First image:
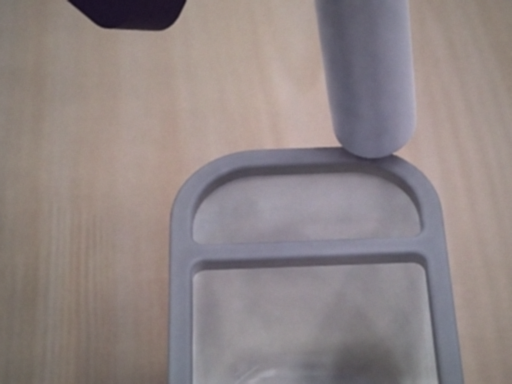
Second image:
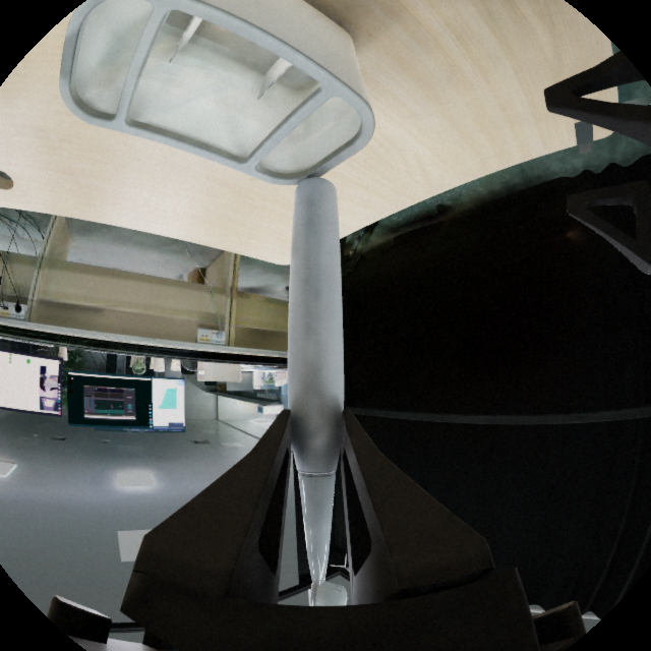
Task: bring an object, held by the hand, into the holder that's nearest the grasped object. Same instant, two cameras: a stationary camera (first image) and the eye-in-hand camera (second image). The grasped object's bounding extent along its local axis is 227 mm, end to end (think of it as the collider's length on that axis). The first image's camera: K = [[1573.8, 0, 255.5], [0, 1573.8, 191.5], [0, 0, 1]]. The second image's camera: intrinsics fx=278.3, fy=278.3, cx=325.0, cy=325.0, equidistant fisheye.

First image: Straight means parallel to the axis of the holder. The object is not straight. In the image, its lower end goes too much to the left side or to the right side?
right
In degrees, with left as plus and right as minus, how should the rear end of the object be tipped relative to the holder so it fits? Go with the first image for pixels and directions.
-5°
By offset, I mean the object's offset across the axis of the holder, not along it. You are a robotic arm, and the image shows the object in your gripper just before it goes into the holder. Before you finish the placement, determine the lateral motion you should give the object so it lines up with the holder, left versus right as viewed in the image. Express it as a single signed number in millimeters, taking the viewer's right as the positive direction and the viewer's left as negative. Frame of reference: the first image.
-20 mm
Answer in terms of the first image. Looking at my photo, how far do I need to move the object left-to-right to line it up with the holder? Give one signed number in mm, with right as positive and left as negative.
-20 mm
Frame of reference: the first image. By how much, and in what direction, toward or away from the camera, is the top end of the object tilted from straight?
5° toward the camera
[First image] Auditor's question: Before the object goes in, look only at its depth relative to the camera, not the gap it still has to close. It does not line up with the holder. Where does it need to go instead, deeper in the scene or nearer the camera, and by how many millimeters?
Nearer the camera, 24 mm
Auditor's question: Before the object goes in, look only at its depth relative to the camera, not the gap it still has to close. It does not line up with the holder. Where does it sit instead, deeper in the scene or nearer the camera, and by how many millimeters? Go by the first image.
Deeper in the scene, 24 mm
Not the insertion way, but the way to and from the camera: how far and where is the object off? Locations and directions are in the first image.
24 mm too far from the camera
